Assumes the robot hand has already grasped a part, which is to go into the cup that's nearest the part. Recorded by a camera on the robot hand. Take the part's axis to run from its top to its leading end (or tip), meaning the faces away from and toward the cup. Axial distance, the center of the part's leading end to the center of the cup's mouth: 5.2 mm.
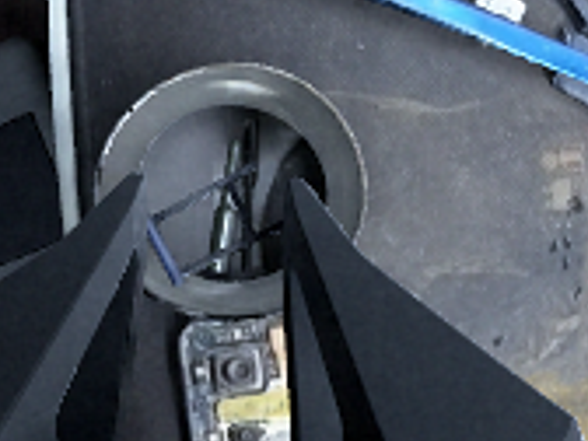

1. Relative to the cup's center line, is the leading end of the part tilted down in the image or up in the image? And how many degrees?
Unclear from this view: somewhere between 28 degrees up and 37 degrees down. I'd look again from closer, or from another side.

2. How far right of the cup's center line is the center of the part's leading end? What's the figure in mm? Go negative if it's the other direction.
-3

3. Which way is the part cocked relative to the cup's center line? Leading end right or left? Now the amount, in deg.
Hard to tell from this view: probably between 21 degrees left and 44 degrees right. I'd look again from closer, or from another side.

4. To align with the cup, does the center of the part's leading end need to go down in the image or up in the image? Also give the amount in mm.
Up, 6 mm

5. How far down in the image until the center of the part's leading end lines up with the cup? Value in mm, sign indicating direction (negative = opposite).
-6

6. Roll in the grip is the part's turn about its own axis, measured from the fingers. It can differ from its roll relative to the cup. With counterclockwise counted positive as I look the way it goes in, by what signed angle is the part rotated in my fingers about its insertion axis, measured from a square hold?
30°

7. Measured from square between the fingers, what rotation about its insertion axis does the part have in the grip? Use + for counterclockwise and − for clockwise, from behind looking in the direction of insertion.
30°
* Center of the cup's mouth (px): [230, 193]
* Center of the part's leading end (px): [215, 224]
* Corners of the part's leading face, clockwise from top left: [139, 218], [254, 161], [292, 227], [174, 288]
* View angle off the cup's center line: 1 degree
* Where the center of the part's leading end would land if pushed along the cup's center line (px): [216, 223]
